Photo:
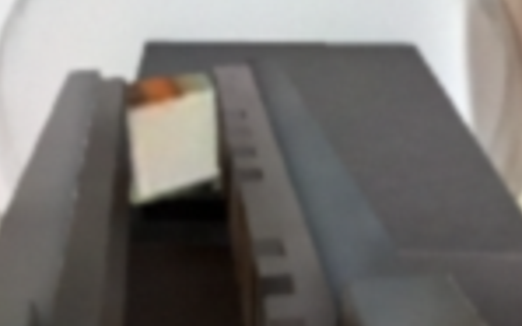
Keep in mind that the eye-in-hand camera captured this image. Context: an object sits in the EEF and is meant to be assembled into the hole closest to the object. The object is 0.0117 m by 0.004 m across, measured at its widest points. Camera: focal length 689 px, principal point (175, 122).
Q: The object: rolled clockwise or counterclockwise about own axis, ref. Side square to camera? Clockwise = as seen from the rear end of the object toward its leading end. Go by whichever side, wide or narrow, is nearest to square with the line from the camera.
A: Counterclockwise

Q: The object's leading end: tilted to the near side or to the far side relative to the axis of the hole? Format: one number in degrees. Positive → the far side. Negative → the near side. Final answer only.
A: 0

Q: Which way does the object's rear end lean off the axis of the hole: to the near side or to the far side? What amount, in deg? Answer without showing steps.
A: 0 degrees

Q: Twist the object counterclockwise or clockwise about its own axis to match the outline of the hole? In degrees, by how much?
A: Clockwise, 20 degrees

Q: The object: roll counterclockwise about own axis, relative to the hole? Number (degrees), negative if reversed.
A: +20

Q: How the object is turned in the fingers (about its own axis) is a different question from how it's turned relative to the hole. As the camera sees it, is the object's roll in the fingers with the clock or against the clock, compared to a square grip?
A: against the clock
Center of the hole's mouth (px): (188, 209)
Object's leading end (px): (175, 187)
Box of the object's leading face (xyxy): [125, 171, 225, 204]
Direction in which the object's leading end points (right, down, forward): [0.01, 0.88, 0.48]
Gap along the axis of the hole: 4 mm
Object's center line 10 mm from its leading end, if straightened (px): (173, 116)
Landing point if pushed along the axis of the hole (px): (175, 211)
